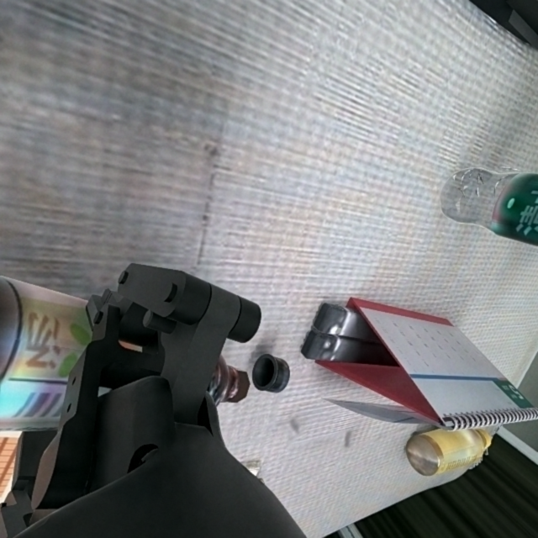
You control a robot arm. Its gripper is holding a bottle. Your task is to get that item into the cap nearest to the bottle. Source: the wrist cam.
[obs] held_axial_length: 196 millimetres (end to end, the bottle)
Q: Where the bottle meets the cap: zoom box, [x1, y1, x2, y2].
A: [210, 320, 340, 450]
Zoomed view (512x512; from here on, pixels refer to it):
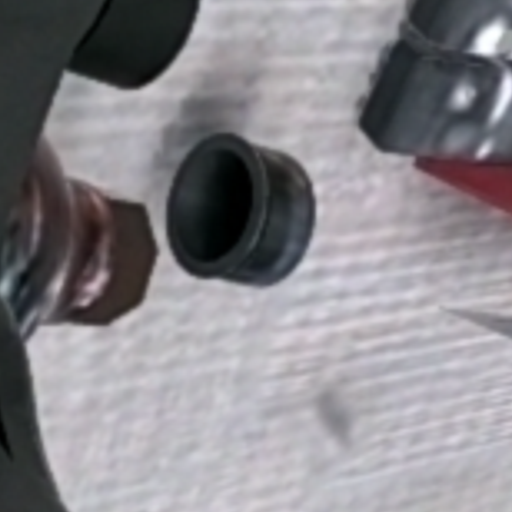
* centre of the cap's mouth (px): x=213, y=204
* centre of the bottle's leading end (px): x=109, y=256
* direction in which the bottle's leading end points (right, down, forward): [0.60, 0.35, 0.72]
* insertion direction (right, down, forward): [0.71, 0.38, 0.59]
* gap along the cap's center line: 32.2 mm
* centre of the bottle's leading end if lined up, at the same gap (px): x=99, y=173
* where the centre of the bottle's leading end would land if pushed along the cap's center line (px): x=226, y=283
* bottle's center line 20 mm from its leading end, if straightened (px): x=26, y=238

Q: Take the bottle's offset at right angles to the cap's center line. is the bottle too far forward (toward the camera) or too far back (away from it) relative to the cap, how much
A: too far forward, 9.6 mm

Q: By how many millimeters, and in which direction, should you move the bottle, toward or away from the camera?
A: 9.6 mm away from the camera

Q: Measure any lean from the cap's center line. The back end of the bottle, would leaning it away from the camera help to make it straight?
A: Yes

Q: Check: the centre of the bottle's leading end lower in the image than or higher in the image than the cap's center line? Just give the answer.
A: lower

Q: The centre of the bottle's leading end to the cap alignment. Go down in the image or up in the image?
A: up
